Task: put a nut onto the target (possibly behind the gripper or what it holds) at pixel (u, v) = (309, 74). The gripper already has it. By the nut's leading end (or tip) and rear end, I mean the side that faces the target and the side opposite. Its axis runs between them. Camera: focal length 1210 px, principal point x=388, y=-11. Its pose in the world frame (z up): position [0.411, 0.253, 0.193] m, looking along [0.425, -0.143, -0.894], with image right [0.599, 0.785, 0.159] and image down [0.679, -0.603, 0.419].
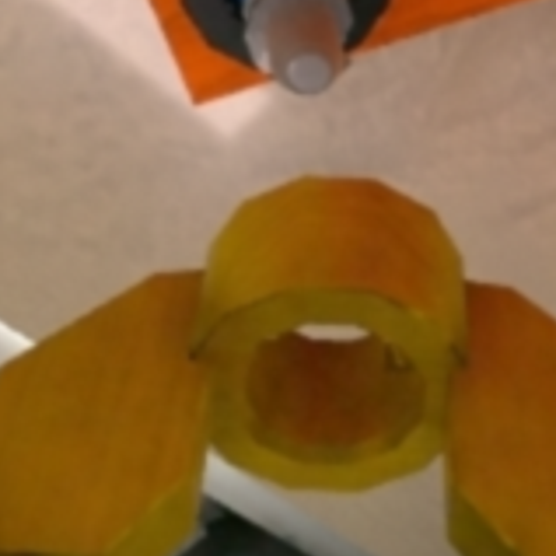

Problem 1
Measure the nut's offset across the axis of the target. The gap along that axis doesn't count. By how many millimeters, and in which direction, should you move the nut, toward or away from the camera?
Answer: 6.2 mm toward the camera
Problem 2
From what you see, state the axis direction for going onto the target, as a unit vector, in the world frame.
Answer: [0.00, 0.00, -1.00]
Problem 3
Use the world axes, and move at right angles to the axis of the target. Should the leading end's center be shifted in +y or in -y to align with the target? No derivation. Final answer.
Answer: +y
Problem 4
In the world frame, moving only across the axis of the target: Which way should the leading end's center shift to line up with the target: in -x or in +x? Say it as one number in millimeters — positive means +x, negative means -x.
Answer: -4.8
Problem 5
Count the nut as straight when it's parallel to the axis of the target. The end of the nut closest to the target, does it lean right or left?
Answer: It leans right.
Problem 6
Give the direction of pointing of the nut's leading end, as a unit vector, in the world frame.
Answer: [0.05, 0.16, -0.99]
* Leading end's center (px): x=335, y=274
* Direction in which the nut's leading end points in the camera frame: [0.00, -0.48, 0.88]
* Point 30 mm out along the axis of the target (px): x=346, y=251
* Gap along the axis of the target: 24.9 mm
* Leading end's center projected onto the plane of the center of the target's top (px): x=307, y=127
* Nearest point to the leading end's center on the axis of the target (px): x=338, y=214
